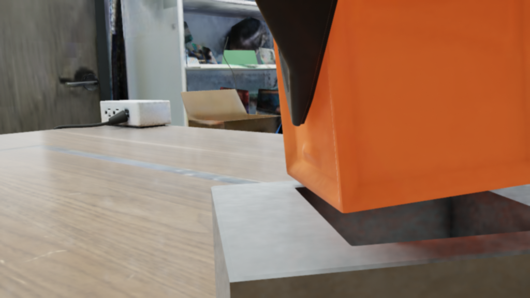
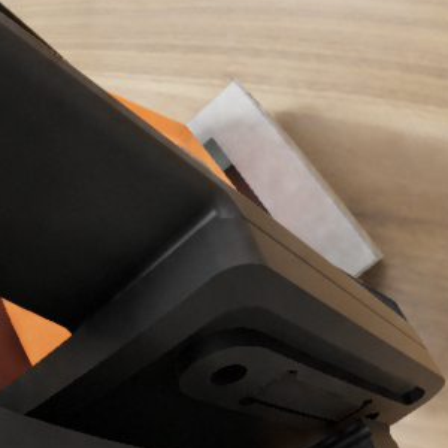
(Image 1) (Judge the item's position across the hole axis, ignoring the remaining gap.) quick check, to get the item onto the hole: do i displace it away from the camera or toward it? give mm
toward the camera, 4.4 mm

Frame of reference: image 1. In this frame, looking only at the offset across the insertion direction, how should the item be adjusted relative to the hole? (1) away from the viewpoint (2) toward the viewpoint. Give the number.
2

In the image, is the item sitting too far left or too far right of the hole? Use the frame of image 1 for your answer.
Left

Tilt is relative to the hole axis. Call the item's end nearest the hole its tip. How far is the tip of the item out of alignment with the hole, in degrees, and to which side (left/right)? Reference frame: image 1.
4 degrees, right
